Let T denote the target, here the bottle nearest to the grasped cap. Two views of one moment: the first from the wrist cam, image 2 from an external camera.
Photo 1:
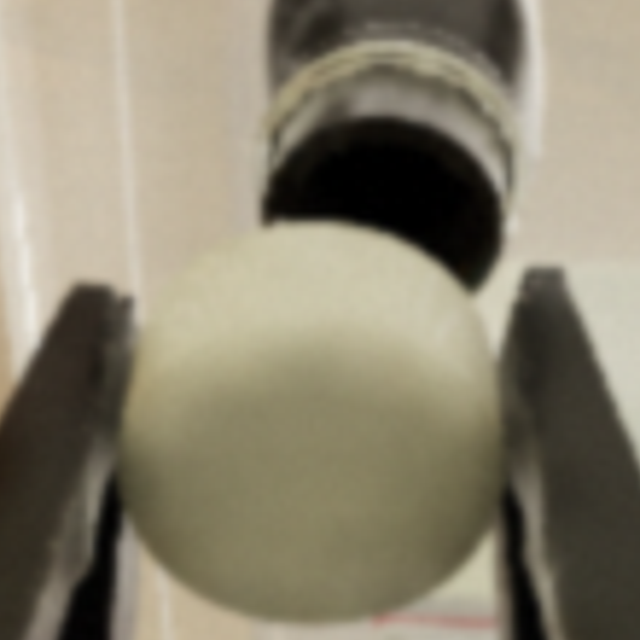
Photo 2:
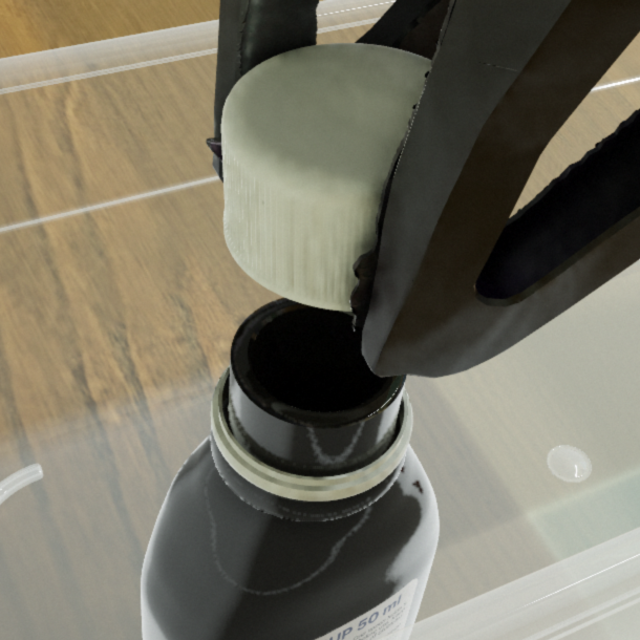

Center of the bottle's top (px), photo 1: [381, 230]
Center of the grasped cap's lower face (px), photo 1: [314, 379]
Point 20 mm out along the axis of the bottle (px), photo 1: [362, 338]
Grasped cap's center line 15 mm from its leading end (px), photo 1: [310, 486]
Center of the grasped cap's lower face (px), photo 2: [352, 227]
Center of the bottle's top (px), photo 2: [320, 355]
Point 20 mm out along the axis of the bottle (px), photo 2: [334, 249]
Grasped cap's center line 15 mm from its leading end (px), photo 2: [356, 115]
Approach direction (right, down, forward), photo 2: [-0.15, 0.61, 0.78]
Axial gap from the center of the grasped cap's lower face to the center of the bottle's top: 27 mm
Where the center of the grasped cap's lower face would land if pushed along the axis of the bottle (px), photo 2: [330, 372]
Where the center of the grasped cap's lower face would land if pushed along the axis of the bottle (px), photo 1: [347, 228]
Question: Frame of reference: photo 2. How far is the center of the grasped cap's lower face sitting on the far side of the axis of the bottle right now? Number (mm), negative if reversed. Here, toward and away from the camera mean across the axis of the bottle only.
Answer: -3
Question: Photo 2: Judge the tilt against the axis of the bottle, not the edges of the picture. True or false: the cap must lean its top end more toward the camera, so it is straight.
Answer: True
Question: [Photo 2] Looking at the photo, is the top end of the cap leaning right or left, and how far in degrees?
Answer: Left, 5°
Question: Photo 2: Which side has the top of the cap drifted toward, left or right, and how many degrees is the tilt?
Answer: Left, 5°
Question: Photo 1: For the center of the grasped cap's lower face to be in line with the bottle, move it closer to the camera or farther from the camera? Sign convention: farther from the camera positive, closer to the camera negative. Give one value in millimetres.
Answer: 0
